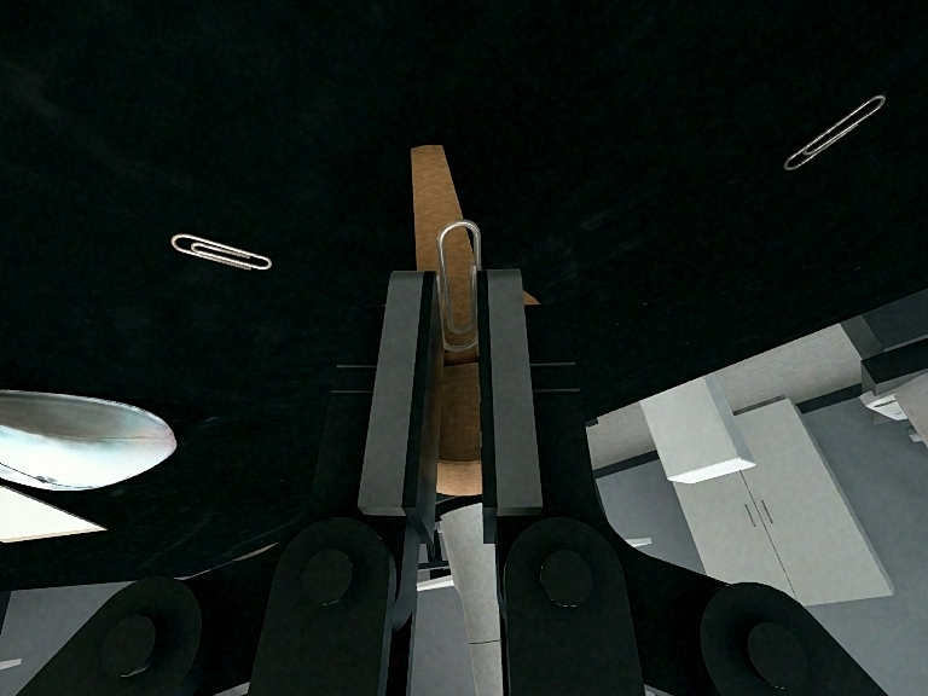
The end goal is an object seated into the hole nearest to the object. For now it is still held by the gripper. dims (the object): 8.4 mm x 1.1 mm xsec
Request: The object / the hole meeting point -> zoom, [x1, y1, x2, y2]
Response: [350, 170, 580, 400]
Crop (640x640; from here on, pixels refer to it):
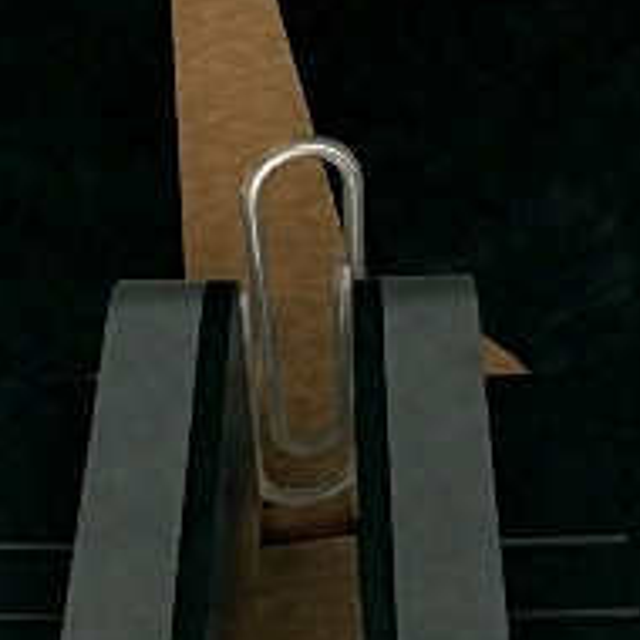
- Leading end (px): (311, 501)
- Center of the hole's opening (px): (310, 521)
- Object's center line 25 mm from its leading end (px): (293, 205)
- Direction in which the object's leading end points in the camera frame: [0.03, 0.64, 0.76]
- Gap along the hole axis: 8.5 mm
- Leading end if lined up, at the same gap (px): (309, 466)
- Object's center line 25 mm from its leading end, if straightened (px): (307, 275)
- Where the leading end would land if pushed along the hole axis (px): (312, 554)
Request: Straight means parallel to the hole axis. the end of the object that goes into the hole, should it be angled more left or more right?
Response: left
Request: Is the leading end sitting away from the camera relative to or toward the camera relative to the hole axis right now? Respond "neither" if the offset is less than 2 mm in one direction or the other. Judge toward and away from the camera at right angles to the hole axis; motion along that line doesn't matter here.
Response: Toward
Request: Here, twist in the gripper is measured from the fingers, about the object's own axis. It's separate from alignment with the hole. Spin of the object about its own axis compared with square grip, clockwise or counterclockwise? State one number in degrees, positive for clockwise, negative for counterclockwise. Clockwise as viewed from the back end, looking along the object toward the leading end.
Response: -16
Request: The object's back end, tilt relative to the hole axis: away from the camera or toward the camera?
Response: Away
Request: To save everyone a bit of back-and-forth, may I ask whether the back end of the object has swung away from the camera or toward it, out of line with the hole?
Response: Away
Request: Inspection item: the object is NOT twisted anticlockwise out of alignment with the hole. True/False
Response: False
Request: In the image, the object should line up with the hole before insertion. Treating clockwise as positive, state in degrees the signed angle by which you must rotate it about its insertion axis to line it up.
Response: +7°
